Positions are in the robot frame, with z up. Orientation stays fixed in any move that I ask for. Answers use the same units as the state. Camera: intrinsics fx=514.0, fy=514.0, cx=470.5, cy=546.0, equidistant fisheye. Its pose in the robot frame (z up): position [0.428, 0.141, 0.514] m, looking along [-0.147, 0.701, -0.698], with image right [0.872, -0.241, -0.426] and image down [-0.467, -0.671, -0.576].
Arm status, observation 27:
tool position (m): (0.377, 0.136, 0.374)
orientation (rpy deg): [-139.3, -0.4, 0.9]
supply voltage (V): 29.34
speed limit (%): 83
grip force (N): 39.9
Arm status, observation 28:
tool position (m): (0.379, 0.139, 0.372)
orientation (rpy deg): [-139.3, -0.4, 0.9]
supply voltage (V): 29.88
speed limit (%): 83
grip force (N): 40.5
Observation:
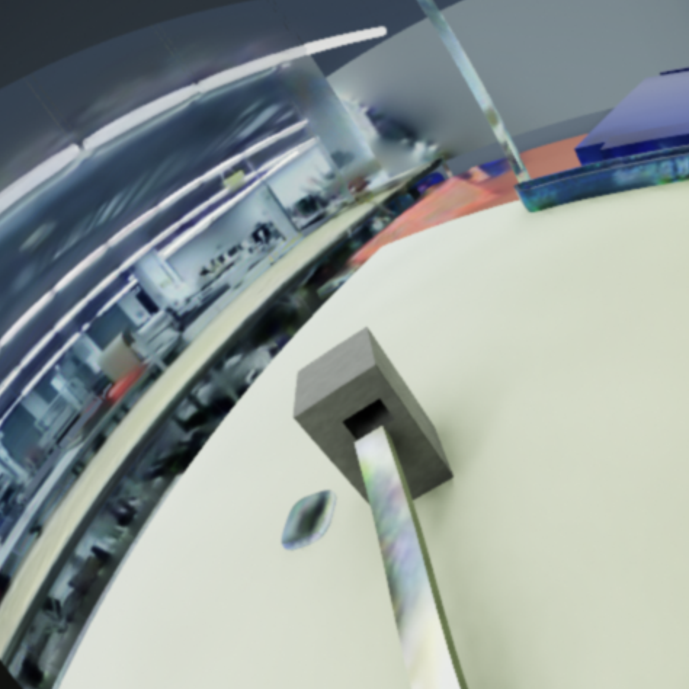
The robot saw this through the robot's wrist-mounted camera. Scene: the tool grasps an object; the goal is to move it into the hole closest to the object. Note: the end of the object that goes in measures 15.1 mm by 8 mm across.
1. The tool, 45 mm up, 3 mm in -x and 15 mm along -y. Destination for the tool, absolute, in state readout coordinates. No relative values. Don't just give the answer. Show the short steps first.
Now at (0.379, 0.139, 0.372)
Move by (-0.003, -0.015, 0.045)
x: 0.379 - 0.003 = 0.376
y: 0.139 - 0.015 = 0.124
z: 0.372 + 0.045 = 0.417
Answer: (0.376, 0.124, 0.417)

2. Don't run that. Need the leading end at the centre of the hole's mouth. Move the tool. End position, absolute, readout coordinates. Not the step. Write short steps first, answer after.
Now at (0.379, 0.139, 0.372)
Move by (0.002, 0.007, 0.006)
x: 0.379 + 0.002 = 0.381
y: 0.139 + 0.007 = 0.146
z: 0.372 + 0.006 = 0.378
Answer: (0.381, 0.146, 0.378)

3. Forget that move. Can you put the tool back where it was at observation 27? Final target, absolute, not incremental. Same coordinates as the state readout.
(0.377, 0.136, 0.374)

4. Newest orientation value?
[-139.3, -0.4, 0.9]
